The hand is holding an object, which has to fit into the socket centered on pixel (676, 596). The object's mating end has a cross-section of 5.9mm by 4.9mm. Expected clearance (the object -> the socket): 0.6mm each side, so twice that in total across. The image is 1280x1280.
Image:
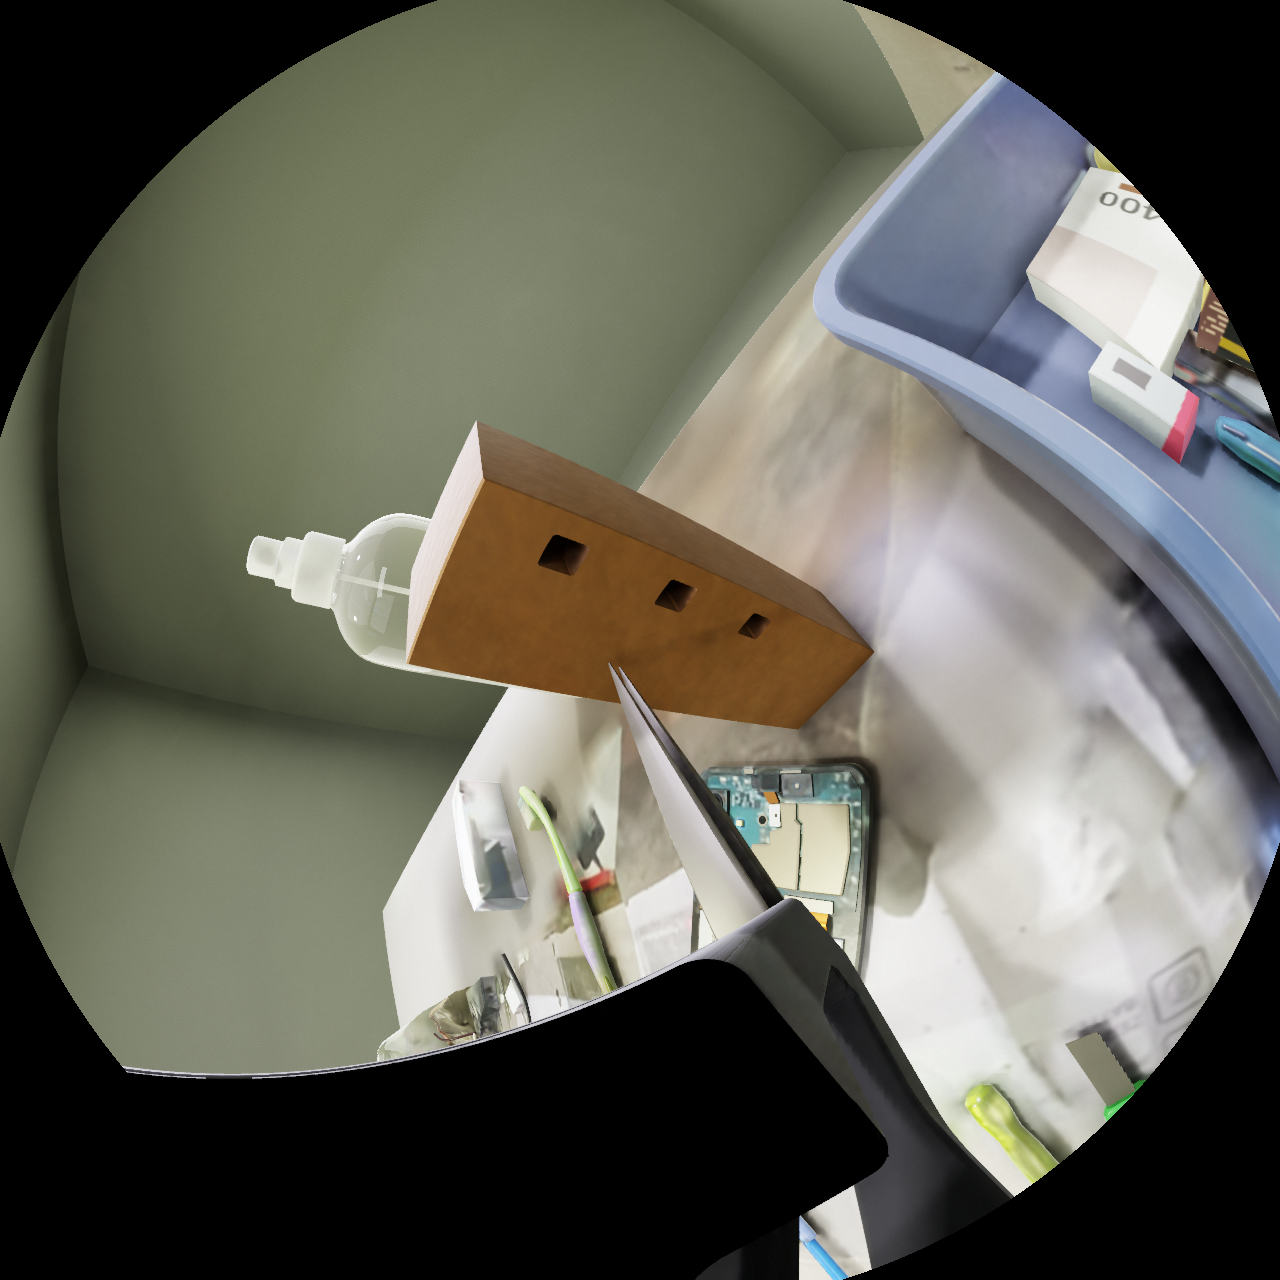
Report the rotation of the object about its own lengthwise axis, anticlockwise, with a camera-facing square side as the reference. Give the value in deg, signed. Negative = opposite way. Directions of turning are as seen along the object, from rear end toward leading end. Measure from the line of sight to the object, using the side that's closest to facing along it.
30
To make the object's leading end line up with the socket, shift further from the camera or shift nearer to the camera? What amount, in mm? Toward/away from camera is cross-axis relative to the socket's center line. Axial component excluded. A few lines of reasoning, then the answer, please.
Leading end at (614, 665), socket at (676, 596)
Gap along the axis ≈ 0.2 mm
Pushed straight in, it lands at (614, 664)
Its miss has a component of 32.1 px further from the camera
Scale that way ≈ 3.45 px/mm
Offset = 32.1 / 3.45 = 9.3 mm
Answer: 9.3 mm nearer
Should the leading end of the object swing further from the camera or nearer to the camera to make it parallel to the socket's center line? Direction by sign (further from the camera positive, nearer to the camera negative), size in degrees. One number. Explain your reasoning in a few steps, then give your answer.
Leading end at (614, 665)
50 mm back along its center line: (733, 888)
If it were straight, that would be at (716, 898)
The difference has a component of 1.0 px nearer to the camera
At about 1.22 px/mm, that's 1.0 / 1.22 = 0.8 mm
Its rear end leans asin(0.8 / 50) = 1° that way, so its leading end points further from the camera
Answer: -1
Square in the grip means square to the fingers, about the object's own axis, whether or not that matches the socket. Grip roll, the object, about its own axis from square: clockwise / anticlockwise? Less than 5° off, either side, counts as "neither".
Anticlockwise
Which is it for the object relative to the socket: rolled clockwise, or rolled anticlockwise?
Clockwise
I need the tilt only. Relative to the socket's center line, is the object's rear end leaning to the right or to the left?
Right
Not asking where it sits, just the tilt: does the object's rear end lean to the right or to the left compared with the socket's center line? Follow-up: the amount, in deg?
3° right
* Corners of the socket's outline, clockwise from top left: (671, 578), (698, 589), (680, 613), (652, 603)
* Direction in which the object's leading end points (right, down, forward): [-0.38, -0.63, 0.68]
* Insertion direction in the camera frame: [-0.33, -0.66, 0.67]
